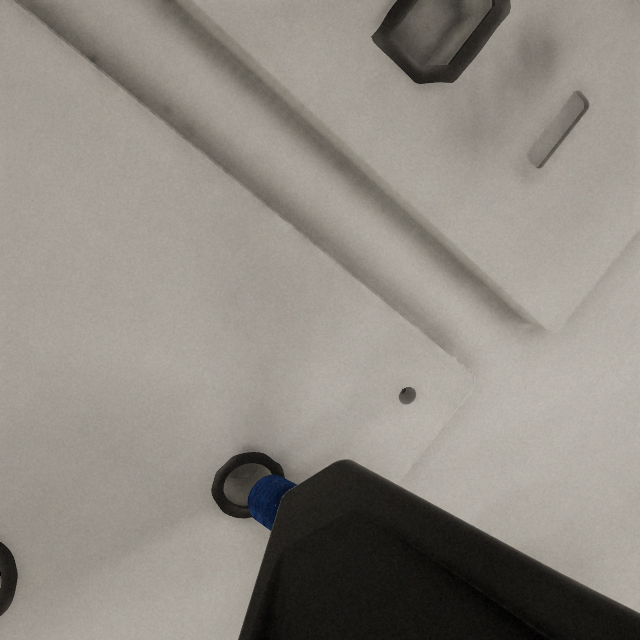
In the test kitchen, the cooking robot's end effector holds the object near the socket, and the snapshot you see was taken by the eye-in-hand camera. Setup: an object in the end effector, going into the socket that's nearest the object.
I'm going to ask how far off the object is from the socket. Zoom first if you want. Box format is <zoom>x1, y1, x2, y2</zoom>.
<zoom>170, 420, 310, 560</zoom>
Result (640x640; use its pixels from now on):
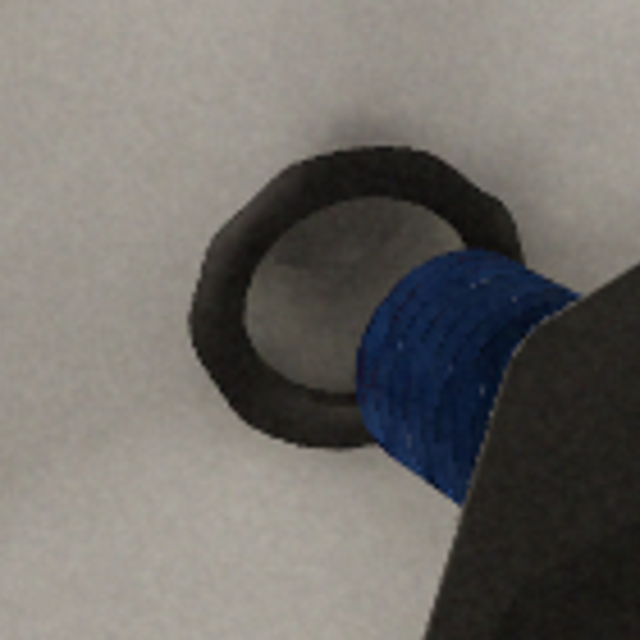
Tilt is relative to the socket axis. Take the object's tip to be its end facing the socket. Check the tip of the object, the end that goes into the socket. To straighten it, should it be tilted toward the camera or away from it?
Toward the camera
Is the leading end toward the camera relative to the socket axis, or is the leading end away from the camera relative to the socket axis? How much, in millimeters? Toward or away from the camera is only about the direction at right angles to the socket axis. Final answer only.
away, 1.2 mm
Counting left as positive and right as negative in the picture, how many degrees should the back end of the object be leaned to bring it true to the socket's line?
18°
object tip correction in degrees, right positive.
18
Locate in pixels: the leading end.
x=451, y=358
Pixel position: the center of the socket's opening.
x=362, y=302
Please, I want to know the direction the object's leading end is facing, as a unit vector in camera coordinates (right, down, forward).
[-0.50, 0.05, 0.87]
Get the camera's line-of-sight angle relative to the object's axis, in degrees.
28 deg
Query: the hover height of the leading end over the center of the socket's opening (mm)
3.7 mm
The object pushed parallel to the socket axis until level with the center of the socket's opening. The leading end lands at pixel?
x=432, y=304
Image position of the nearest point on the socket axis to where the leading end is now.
x=378, y=356
